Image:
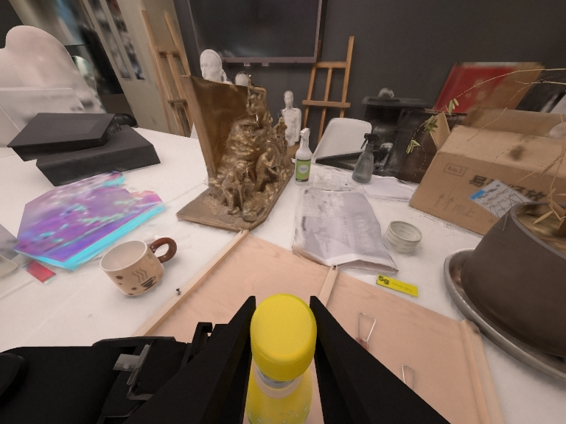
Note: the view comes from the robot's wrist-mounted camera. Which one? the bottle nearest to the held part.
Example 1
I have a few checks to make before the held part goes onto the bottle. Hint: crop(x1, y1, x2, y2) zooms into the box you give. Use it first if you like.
crop(210, 270, 340, 400)
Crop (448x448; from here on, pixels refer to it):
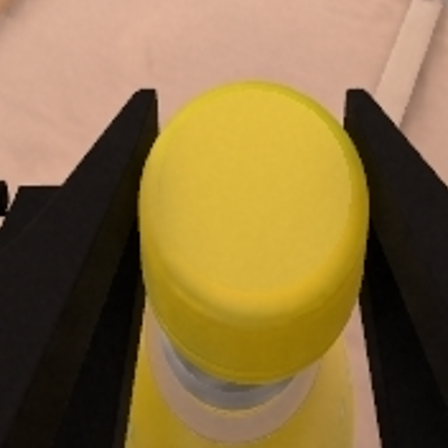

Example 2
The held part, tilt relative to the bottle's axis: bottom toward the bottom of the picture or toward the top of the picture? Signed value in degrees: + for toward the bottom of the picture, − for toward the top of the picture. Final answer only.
+6

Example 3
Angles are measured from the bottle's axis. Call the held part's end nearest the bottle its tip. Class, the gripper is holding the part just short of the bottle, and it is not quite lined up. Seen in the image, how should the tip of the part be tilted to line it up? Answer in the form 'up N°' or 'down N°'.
up 6°

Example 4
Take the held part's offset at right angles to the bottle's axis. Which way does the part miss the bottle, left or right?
right

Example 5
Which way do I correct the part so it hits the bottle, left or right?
left

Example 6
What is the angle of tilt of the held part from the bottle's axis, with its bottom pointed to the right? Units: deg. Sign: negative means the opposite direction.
0

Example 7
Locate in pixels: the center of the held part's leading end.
[252, 244]

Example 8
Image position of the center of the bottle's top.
[235, 289]

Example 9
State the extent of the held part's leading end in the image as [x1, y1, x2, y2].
[142, 137, 361, 386]

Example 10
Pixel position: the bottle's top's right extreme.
[312, 289]

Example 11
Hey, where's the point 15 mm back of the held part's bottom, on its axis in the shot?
[253, 189]

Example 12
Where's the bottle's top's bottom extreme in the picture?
[233, 394]

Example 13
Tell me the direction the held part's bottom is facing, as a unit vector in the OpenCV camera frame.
[-0.01, 0.85, 0.53]

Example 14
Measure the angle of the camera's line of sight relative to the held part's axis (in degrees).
23°

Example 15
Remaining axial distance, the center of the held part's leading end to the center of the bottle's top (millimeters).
Unclear when looking along the axis: roughly 15 to 29 mm. A look from the side would settle it.

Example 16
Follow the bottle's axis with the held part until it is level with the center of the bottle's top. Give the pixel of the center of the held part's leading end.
[250, 289]

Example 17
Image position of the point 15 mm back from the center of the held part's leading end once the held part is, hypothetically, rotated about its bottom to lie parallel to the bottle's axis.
[253, 203]

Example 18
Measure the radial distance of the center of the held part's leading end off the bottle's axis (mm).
3 mm
